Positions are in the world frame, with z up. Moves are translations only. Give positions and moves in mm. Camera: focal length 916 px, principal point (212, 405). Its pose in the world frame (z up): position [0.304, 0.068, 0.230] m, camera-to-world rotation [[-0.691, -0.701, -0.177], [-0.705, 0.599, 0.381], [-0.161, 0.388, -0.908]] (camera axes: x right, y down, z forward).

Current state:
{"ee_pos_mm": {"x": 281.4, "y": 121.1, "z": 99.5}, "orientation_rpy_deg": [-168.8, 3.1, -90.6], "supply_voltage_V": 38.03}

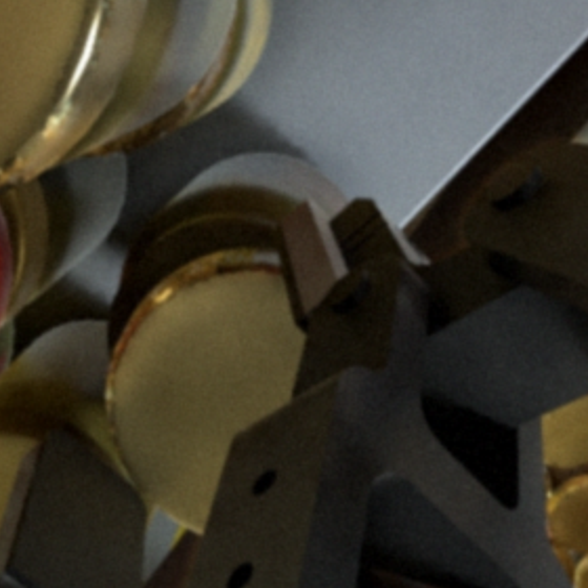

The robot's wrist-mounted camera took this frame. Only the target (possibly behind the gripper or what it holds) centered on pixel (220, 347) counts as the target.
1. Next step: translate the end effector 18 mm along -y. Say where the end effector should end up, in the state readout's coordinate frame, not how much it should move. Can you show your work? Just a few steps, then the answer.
Now at {"x": 281.4, "y": 121.1, "z": 99.5}
Move by {"x": 0.0, "y": -18.0, "z": 0.0}
x: 281.4 + 0.0 = 281.4
y: 121.1 - 18.0 = 103.1
z: 99.5 + 0.0 = 99.5
Answer: {"x": 281.4, "y": 103.1, "z": 99.5}
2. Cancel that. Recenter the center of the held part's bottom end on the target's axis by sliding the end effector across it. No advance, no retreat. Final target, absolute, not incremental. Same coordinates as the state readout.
{"x": 290.4, "y": 123.6, "z": 99.5}
